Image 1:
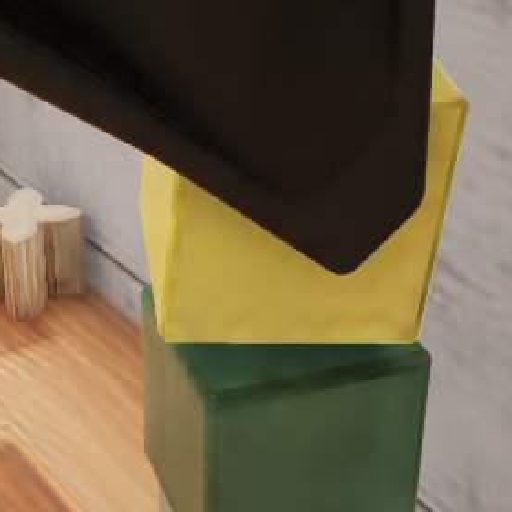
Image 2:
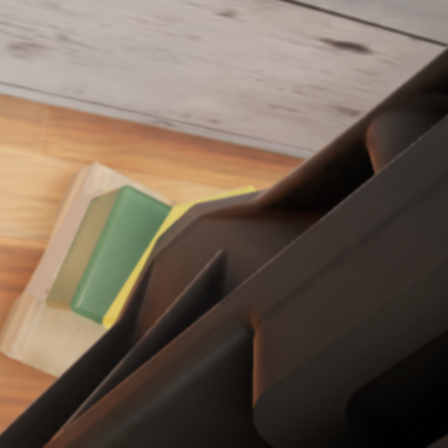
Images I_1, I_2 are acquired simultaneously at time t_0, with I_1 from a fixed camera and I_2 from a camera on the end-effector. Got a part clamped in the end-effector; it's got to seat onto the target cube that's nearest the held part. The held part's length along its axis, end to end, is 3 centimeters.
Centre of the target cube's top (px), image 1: (279, 316)
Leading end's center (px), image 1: (268, 272)
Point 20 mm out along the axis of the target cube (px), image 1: (282, 175)
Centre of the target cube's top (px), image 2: (155, 271)
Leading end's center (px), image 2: (190, 302)
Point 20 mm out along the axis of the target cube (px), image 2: (190, 271)
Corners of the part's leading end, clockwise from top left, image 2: (174, 203), (271, 283), (207, 407), (98, 323)
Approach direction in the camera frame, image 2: [-0.33, 0.22, 0.92]
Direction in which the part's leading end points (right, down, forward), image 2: [-0.42, 0.25, 0.87]
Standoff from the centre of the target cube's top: 10.5 mm
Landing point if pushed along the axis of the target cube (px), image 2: (172, 300)
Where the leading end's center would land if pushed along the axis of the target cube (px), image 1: (267, 347)
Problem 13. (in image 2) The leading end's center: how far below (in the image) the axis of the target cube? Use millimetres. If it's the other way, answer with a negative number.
+6.0
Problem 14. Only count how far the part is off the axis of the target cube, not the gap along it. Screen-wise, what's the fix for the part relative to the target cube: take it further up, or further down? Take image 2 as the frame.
Take it further up on the screen.
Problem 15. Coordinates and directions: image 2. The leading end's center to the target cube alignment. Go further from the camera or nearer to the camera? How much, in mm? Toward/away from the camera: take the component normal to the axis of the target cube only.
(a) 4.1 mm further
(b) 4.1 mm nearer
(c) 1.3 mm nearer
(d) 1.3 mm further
b
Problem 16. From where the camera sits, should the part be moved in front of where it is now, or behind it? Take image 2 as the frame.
in front
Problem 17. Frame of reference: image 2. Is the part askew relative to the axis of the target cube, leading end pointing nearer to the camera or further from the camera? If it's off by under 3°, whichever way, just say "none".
Nearer
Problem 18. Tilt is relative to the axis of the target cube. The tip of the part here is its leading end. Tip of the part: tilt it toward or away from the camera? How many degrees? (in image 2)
Away, 6°
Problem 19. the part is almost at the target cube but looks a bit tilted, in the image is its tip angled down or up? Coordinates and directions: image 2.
its tip is angled down.
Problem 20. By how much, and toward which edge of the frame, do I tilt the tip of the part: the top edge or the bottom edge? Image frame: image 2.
3° toward the top edge
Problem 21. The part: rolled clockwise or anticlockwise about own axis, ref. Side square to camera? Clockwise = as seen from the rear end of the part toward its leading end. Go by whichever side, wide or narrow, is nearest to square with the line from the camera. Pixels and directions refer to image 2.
Clockwise
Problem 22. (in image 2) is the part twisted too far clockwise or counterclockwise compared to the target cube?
clockwise
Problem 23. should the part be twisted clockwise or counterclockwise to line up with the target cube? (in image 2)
counterclockwise
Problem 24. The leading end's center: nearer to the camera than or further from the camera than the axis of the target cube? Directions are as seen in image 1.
Nearer
